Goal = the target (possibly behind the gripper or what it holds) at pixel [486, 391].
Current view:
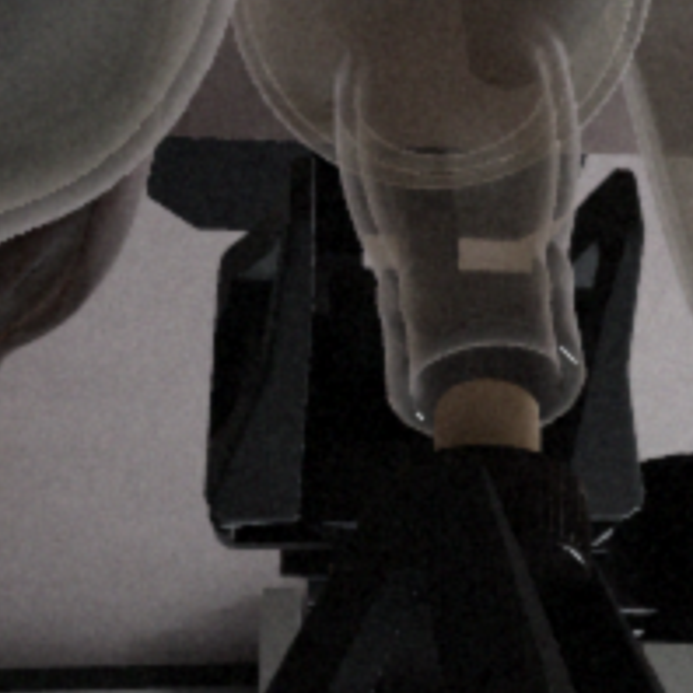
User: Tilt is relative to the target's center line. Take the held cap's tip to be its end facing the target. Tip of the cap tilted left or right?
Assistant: Right
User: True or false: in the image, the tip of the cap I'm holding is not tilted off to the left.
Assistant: True
